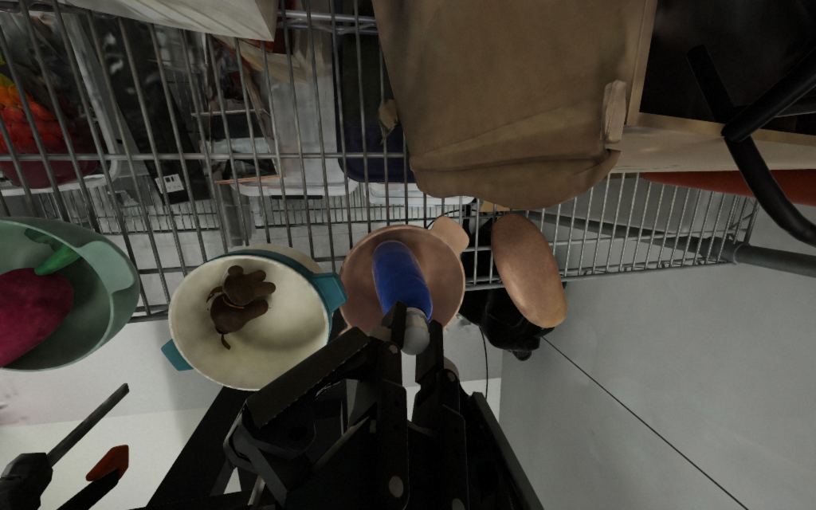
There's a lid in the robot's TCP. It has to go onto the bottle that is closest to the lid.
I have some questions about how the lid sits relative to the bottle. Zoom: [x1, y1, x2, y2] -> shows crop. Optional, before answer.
[350, 270, 450, 370]
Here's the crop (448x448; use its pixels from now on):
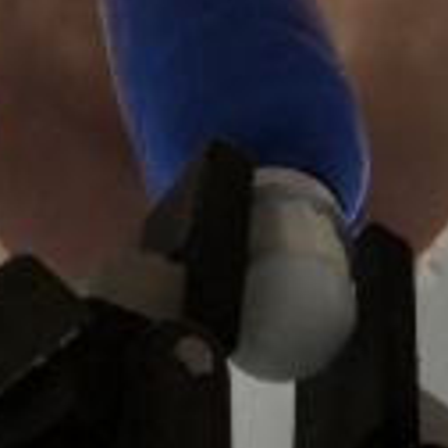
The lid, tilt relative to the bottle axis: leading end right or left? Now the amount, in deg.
right, 2 deg
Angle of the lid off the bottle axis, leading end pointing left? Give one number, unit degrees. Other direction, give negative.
-2
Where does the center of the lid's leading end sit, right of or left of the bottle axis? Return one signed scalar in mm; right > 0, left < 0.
-4
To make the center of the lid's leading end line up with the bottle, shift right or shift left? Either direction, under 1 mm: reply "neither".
right
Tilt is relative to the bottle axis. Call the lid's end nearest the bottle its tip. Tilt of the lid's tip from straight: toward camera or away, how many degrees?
Away, 6°
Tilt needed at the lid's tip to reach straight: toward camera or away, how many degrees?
Toward, 6°
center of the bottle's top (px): (286, 220)
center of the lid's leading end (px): (268, 242)
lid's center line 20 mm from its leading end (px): (284, 303)
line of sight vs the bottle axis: 30 deg
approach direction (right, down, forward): [-0.18, -0.25, 0.95]
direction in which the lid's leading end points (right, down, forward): [-0.11, -0.17, 0.98]
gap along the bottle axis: 5 mm
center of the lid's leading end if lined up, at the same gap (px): (292, 234)
